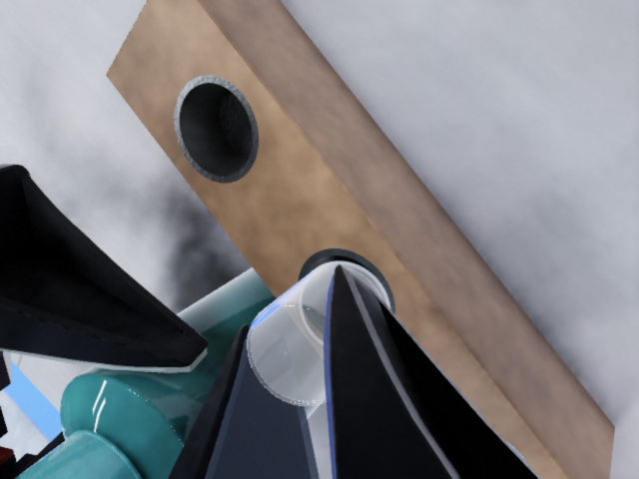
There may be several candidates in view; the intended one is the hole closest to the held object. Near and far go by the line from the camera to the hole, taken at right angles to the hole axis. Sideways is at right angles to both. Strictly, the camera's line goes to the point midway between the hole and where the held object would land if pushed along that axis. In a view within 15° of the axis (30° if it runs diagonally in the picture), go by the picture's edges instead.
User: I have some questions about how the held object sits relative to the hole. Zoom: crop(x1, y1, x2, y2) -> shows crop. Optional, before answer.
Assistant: crop(190, 160, 480, 450)
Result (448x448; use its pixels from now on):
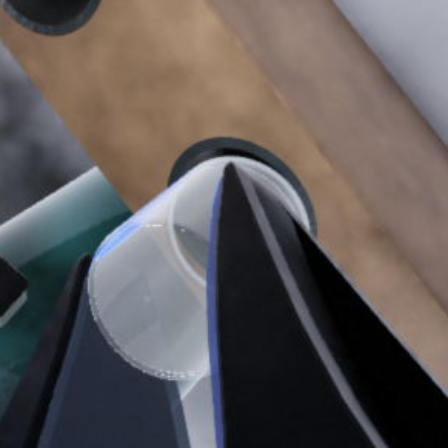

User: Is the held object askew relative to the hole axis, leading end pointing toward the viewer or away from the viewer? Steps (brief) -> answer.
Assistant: Leading end at [237, 228]
20 mm back along its center line: [180, 285]
If it were straight, that would be at [159, 303]
The difference has a component of 24.6 px toward the viewer
At about 6.02 px/mm, that's 24.6 / 6.02 = 4.1 mm
Its back end leans asin(4.1 / 20) = 12° that way, so its leading end points away from the viewer
Answer: away

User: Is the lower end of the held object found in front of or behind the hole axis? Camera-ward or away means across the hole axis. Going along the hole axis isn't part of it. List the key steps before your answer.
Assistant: Leading end at [237, 228], hole at [238, 215]
Gap along the axis ≈ 8.3 mm
Pushed straight in, it lands at [263, 203]
Its miss has a component of 26.8 px toward the viewer
Scale that way ≈ 5.35 px/mm
Offset = 26.8 / 5.35 = 5.0 mm
Answer: in front
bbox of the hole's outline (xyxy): [176, 147, 305, 280]
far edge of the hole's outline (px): [199, 252]
